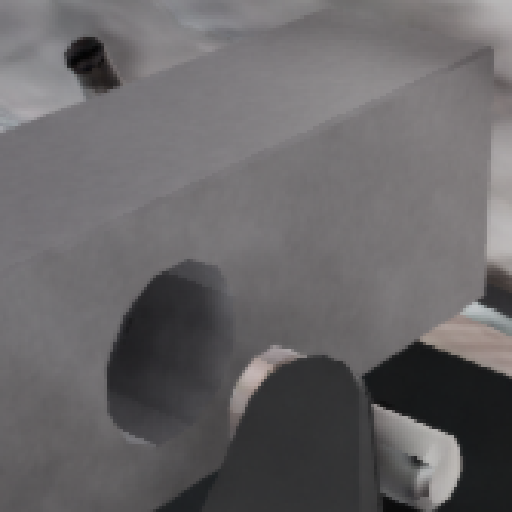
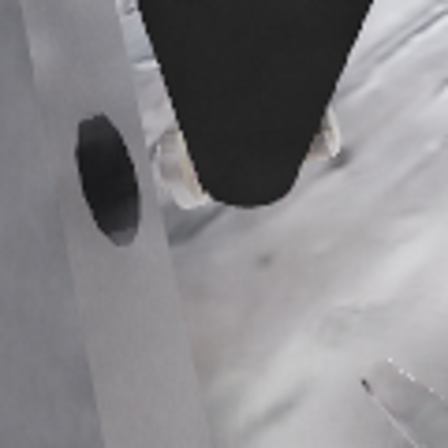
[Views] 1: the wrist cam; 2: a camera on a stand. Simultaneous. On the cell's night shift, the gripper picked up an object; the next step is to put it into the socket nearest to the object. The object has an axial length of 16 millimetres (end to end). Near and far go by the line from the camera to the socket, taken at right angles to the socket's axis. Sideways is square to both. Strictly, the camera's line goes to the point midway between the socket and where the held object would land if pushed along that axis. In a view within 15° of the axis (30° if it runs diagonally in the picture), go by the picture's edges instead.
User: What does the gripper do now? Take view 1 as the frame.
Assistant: It's lined up and straight, so push it straight in.
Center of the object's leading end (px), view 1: (249, 394)
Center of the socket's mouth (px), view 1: (173, 353)
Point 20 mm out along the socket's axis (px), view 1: (411, 450)
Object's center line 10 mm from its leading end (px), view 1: (369, 444)
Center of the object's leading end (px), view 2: (164, 171)
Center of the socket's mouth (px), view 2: (110, 177)
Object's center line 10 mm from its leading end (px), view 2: (269, 143)
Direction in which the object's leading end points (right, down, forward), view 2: [-0.93, 0.27, 0.26]
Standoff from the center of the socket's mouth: 5.9 mm
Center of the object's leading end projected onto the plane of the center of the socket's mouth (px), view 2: (105, 187)
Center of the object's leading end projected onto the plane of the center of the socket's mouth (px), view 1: (183, 367)
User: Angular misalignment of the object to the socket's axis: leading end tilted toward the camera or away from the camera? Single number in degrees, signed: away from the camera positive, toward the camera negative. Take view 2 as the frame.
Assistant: 1
